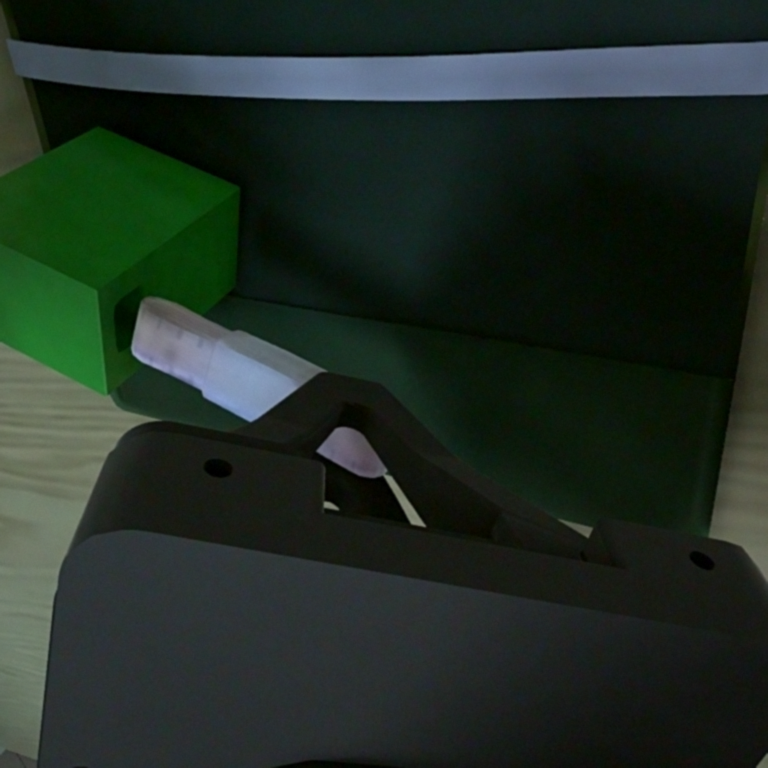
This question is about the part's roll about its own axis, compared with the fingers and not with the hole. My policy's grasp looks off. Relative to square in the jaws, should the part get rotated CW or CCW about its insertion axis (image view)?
CCW

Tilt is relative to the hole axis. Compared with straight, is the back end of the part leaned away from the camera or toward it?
Away from the camera

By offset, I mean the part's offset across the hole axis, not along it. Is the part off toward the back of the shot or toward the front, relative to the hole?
Toward the front

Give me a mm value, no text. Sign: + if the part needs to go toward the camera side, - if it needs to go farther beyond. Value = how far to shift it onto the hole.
-7.0

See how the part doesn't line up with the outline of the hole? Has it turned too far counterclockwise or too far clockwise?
clockwise
